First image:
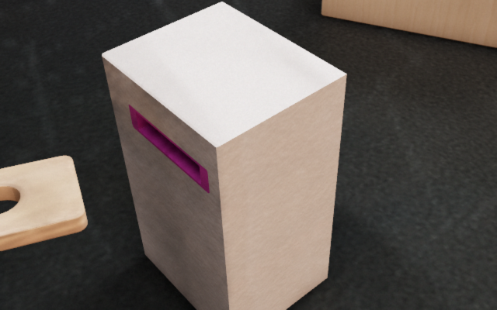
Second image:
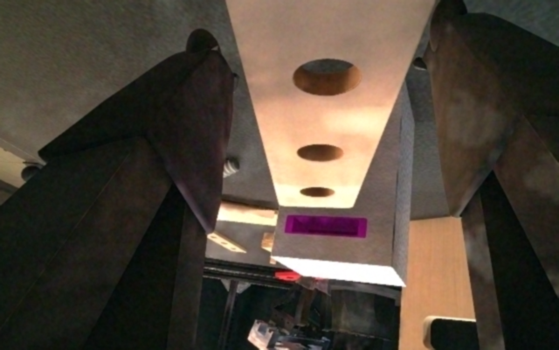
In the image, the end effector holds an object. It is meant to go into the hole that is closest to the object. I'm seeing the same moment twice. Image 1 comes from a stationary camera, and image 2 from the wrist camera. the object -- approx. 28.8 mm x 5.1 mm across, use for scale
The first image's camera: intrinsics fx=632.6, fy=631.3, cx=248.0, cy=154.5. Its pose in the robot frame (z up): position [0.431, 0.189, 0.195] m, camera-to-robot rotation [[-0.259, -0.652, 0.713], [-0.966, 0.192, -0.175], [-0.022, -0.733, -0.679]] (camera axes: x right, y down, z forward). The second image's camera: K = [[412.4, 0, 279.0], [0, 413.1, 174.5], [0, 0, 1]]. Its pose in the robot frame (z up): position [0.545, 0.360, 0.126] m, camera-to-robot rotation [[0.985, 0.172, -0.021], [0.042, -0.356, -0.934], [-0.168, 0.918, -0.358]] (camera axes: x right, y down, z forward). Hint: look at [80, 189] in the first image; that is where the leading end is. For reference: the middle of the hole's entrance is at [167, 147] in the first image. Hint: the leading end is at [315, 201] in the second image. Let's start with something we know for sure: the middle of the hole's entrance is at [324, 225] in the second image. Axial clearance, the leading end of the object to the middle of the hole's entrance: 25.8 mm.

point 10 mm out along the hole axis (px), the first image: [137, 163]
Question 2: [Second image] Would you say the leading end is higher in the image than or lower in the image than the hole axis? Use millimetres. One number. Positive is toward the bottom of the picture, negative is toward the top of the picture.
-1.7
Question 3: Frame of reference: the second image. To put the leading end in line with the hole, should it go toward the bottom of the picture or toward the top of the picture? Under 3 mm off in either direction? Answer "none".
none
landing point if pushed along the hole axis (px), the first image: [160, 146]
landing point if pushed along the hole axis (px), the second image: [333, 220]
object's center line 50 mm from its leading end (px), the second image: [319, 154]
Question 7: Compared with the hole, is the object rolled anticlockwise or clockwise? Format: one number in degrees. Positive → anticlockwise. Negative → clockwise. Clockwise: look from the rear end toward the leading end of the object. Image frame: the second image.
+6
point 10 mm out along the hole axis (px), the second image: [317, 218]
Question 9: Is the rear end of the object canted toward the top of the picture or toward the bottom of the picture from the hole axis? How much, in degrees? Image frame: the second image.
down, 7 deg
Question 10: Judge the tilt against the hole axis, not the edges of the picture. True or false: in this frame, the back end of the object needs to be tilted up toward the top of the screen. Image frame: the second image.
True
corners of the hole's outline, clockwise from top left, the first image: [135, 111], [199, 166], [201, 185], [138, 130]
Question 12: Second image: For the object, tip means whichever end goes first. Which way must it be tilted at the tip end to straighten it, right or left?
right
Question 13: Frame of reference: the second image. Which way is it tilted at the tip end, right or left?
left
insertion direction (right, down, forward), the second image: [0.38, 0.40, 0.84]
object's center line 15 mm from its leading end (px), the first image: [22, 202]
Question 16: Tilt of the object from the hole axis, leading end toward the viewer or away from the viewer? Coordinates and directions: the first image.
toward
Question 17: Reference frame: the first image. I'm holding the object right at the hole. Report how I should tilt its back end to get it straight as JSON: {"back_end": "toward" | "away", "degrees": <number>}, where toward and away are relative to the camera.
{"back_end": "toward", "degrees": 12}
